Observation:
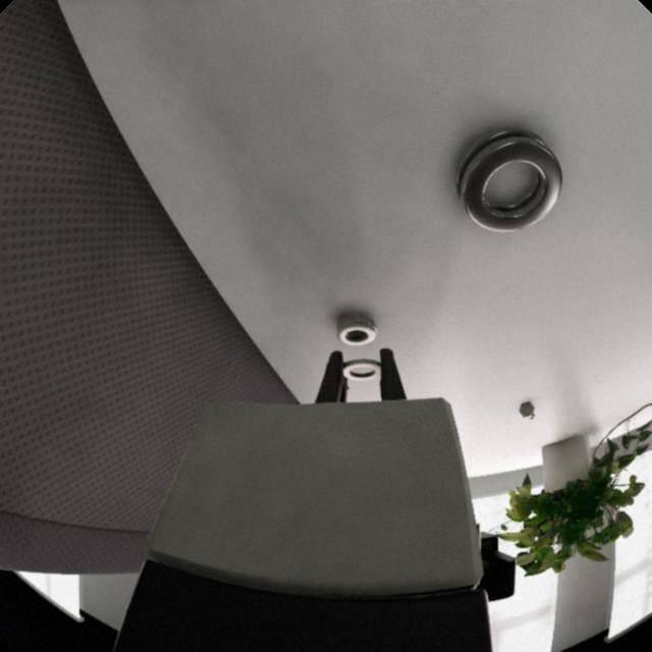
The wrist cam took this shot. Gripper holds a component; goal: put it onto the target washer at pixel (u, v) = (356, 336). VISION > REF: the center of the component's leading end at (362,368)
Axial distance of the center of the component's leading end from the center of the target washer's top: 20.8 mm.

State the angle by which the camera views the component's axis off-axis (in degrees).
66°
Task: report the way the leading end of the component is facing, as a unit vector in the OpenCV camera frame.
[0.04, -0.85, 0.53]
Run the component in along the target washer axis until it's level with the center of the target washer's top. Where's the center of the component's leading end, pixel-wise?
(360,328)
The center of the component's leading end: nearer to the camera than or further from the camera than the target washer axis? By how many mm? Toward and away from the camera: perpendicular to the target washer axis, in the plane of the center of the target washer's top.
nearer, 7.6 mm
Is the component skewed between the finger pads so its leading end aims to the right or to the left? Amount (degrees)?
Can't tell exactly from this view: somewhere between 9° left and 44° right. I'd look again from closer, or from another side.
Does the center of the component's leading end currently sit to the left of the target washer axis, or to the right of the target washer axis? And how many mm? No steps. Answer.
right, 2.2 mm
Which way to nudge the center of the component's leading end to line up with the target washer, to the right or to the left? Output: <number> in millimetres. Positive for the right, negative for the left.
-2.2
